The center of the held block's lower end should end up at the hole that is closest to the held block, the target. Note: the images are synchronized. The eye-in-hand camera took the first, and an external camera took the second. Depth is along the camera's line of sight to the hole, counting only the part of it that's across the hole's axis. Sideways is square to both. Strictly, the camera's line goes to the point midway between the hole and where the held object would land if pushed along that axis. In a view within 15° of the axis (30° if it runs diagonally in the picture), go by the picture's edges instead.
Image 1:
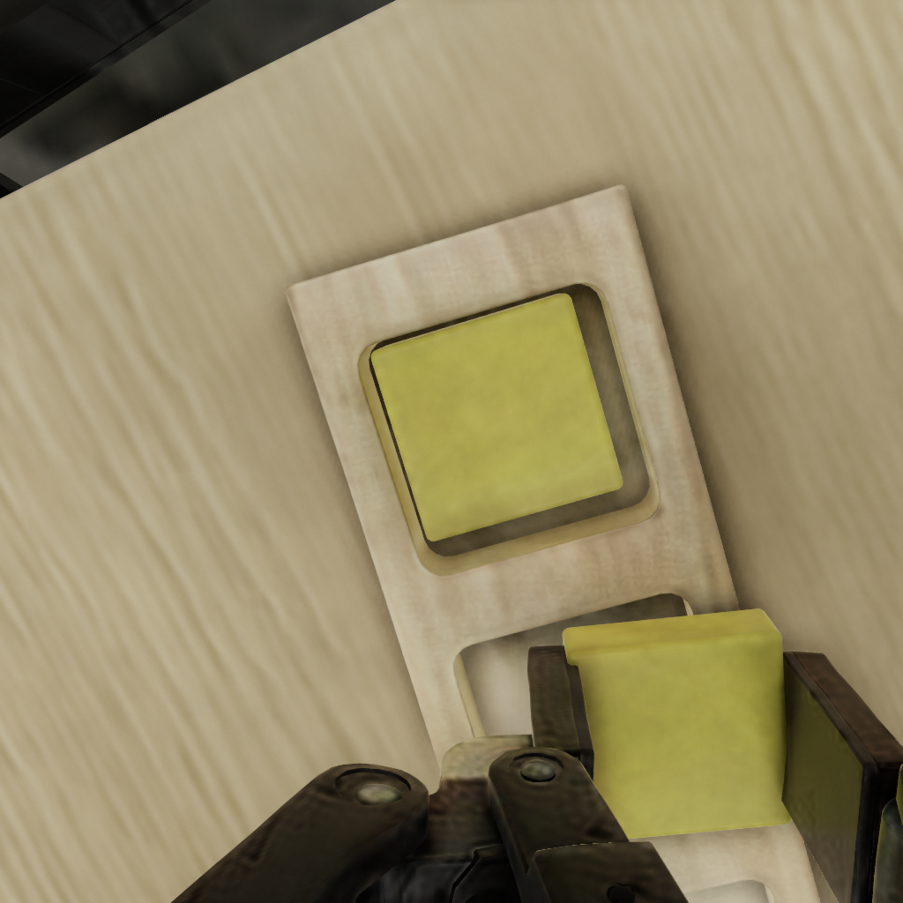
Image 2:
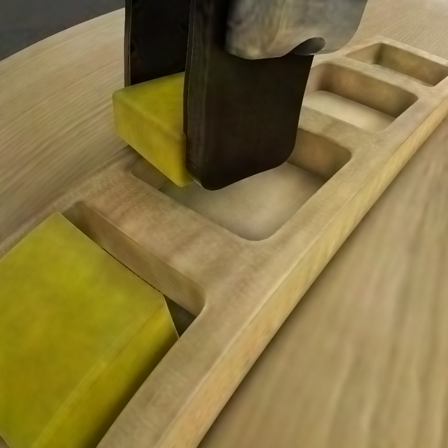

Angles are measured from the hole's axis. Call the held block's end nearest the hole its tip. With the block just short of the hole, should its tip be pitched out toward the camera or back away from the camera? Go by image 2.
Back away from the camera
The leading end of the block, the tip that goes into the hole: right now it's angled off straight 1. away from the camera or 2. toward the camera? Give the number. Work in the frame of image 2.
2
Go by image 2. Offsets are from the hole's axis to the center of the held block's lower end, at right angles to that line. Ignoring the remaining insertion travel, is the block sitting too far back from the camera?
Yes.
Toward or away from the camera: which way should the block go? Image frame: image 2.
Toward the camera
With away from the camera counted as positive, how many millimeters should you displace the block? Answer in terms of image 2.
-7.1 mm
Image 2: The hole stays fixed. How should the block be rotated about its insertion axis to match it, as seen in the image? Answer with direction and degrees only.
counterclockwise 10 degrees
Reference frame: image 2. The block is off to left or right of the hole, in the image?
Left
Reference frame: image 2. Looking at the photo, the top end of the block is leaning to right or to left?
right
